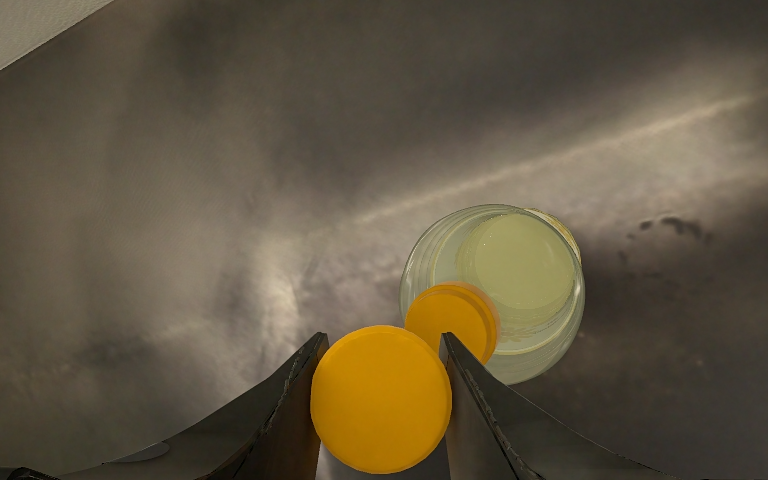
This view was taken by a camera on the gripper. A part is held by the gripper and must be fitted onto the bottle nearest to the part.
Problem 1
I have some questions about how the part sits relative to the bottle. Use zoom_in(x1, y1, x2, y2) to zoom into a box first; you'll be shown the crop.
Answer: zoom_in(260, 240, 500, 480)
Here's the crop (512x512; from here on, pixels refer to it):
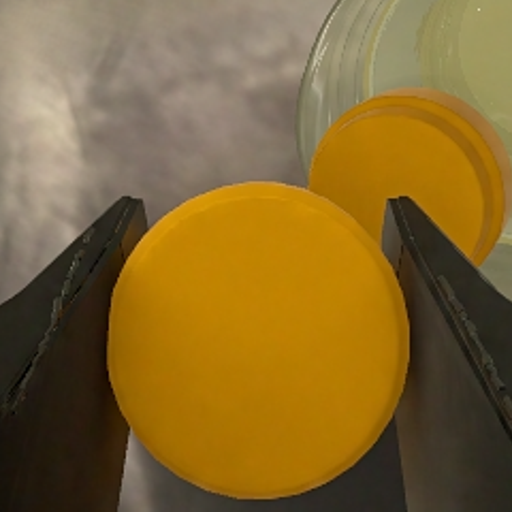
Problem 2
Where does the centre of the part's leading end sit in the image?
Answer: (261, 320)
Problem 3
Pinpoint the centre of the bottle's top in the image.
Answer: (392, 204)
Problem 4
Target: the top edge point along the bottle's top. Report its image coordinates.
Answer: (393, 113)
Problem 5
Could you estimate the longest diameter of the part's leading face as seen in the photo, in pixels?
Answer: 283 px
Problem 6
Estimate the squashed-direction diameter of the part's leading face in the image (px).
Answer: 271 px
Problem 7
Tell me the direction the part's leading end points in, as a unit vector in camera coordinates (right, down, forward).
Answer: [0.03, 0.15, 0.99]
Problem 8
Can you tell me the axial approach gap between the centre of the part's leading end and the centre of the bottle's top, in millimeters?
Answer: 36 mm
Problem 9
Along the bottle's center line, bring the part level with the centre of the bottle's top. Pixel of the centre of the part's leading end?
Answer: (345, 242)
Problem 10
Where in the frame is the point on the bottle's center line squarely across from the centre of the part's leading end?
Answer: (319, 274)
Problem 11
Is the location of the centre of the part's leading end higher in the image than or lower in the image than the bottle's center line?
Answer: Lower
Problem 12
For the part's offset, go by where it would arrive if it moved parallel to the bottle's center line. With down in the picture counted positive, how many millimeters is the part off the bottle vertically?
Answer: 6 mm
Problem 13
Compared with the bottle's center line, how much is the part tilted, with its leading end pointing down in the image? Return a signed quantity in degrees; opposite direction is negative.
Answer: 12
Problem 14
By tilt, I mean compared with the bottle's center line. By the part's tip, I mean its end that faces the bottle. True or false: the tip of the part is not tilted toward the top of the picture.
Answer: True
